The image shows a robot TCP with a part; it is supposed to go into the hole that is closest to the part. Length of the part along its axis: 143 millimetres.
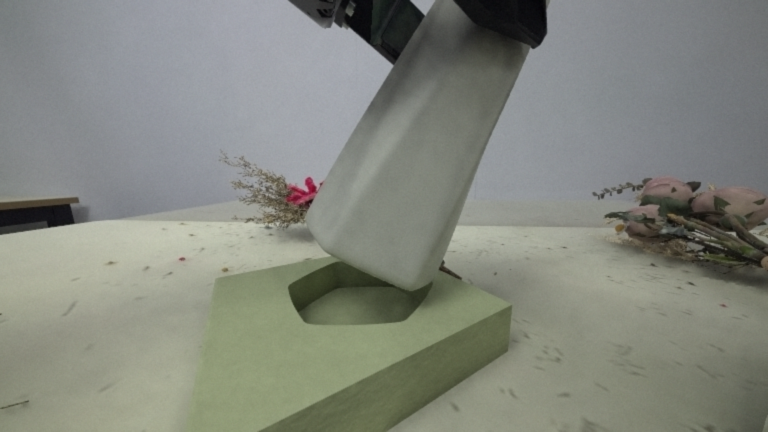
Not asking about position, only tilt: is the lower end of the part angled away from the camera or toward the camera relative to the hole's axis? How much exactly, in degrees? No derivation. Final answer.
1° toward
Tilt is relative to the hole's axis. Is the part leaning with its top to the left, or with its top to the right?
Top to the right
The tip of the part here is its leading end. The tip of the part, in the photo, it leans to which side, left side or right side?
left
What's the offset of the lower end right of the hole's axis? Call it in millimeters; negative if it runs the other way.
4.9
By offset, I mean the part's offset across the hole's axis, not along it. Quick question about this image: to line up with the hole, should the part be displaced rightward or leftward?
It should be displaced leftward.
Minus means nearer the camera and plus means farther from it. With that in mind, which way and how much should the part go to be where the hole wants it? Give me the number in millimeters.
-2.3 mm
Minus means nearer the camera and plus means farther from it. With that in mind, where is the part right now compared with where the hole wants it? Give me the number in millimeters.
+2.3 mm
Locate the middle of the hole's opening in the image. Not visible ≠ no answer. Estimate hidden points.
(361,283)
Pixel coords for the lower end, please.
(369,250)
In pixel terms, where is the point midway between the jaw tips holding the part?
(492,66)
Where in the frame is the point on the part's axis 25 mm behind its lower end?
(390,208)
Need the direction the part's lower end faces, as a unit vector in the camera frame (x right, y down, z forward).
[-0.44, 0.89, 0.11]
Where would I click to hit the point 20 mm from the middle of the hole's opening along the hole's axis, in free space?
(360,247)
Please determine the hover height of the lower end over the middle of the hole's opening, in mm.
17.4
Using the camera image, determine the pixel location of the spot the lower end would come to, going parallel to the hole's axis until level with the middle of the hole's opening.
(370,281)
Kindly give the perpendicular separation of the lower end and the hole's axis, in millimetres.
5.4
